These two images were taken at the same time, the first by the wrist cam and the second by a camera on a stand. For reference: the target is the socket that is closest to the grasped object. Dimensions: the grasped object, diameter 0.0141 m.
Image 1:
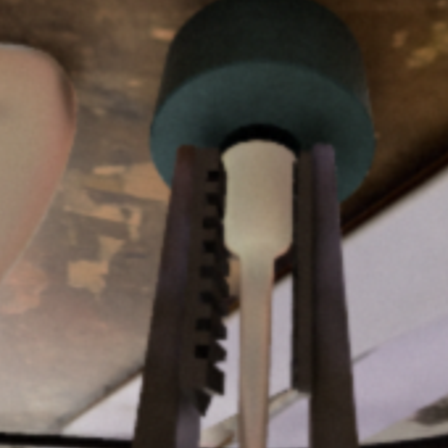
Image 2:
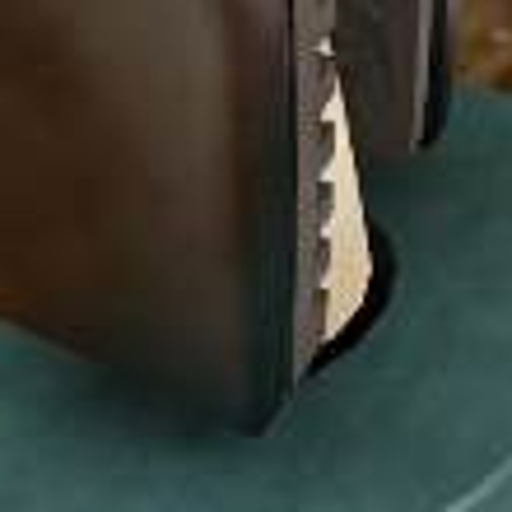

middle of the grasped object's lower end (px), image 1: (258, 161)
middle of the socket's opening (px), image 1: (260, 155)
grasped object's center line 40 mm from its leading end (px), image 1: (253, 371)
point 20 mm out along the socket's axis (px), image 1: (257, 235)
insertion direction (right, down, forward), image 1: [0.07, -0.74, 0.66]
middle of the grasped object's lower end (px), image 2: (254, 274)
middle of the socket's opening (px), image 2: (269, 293)
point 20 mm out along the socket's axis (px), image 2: (150, 24)
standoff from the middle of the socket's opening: 1.9 mm
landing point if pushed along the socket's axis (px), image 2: (264, 296)
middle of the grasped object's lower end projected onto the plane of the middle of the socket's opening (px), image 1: (258, 154)
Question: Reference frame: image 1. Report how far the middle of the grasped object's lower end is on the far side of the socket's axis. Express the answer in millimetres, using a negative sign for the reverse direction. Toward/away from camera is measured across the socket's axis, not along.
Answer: -0.2
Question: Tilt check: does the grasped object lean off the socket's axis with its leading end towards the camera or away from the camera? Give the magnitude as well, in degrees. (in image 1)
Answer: towards, 14°
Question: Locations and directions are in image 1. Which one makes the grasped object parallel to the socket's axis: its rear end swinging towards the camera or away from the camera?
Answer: towards
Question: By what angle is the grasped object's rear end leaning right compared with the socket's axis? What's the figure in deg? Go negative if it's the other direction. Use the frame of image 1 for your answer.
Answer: 1
